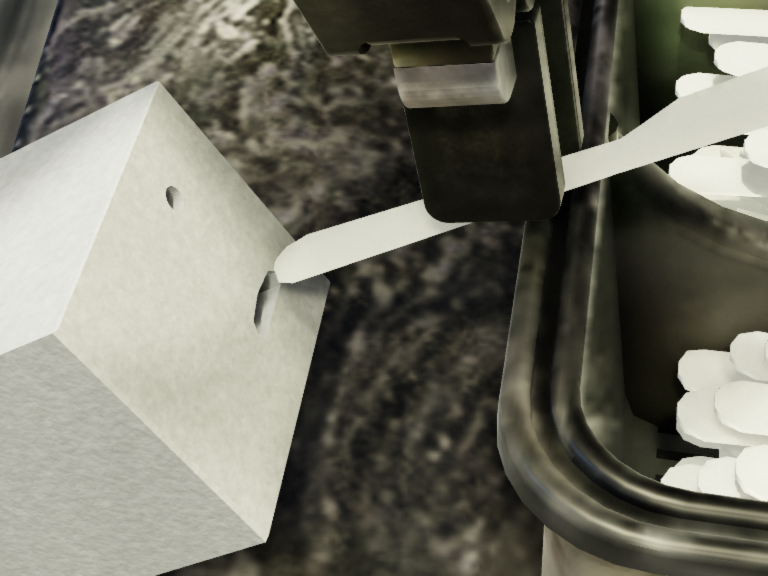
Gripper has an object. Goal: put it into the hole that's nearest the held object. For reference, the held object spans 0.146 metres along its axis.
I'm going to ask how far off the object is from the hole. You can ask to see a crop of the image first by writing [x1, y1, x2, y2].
[200, 110, 480, 390]
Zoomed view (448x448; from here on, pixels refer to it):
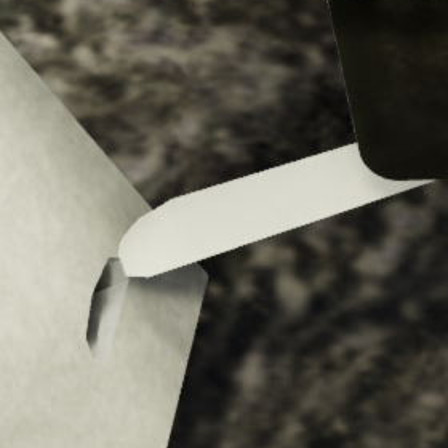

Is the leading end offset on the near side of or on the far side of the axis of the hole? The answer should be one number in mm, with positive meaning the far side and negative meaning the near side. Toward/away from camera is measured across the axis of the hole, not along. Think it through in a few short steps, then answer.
Leading end at x=122, y=249, hole at x=105, y=305
Gap along the axis ≈ 0.4 mm
Pushed straight in, it lands at x=119, y=251
Its miss has a component of 33.1 px to the far side
Scale that way ≈ 4.63 px/mm
Offset = 33.1 / 4.63 = 7.1 mm
=> 7.1

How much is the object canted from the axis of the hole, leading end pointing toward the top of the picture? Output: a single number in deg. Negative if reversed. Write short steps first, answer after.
Leading end at x=122, y=249
30 mm back along its center line: x=350, y=172
If it were straight, that would be at x=341, y=161
The difference has a component of 13.3 px toward the bottom of the picture
At about 9.16 px/mm, that's 13.3 / 9.16 = 1.5 mm
Its tail end leans asin(1.5 / 30) = 3° that way, so its leading end points toward the top of the picture
=> 3
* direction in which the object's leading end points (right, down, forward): [-0.86, 0.28, 0.43]
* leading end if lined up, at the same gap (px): x=108, y=304
